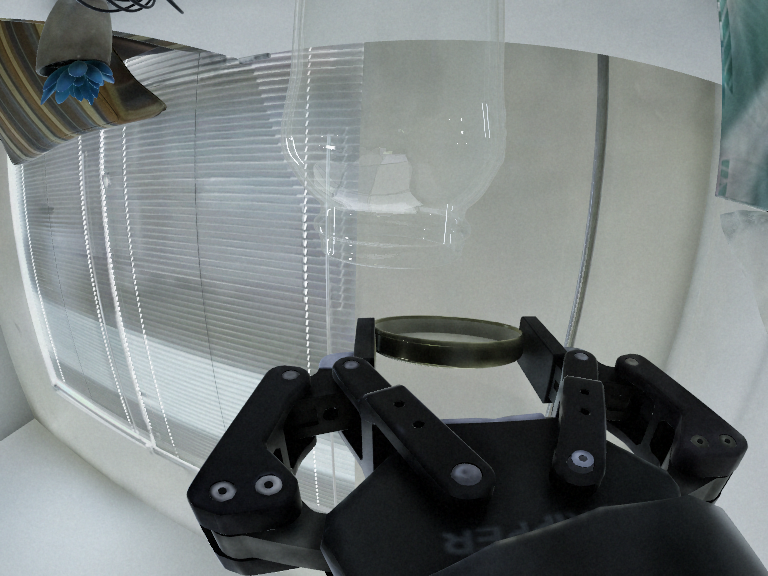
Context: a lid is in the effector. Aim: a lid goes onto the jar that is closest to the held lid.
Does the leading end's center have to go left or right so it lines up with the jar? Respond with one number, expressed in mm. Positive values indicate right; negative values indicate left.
-26.2
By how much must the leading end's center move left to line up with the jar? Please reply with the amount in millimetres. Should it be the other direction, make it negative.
26.2
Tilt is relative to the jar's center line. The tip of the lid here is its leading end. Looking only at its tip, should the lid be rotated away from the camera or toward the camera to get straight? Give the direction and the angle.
Toward the camera, 15°
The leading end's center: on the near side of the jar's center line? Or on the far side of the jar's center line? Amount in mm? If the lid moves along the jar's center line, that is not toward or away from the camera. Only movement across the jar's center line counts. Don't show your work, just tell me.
1.7 mm to the near side
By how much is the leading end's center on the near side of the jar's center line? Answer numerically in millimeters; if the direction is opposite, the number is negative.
1.7
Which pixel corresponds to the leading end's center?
[447, 326]
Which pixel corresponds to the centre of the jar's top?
[391, 249]
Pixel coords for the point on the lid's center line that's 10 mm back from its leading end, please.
[446, 348]
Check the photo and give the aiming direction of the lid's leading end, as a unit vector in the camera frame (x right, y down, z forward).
[0.05, -1.00, -0.07]
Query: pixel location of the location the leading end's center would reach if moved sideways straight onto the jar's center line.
[387, 319]
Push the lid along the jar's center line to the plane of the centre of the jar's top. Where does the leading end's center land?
[455, 255]
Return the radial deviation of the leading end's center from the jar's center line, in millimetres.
26.2
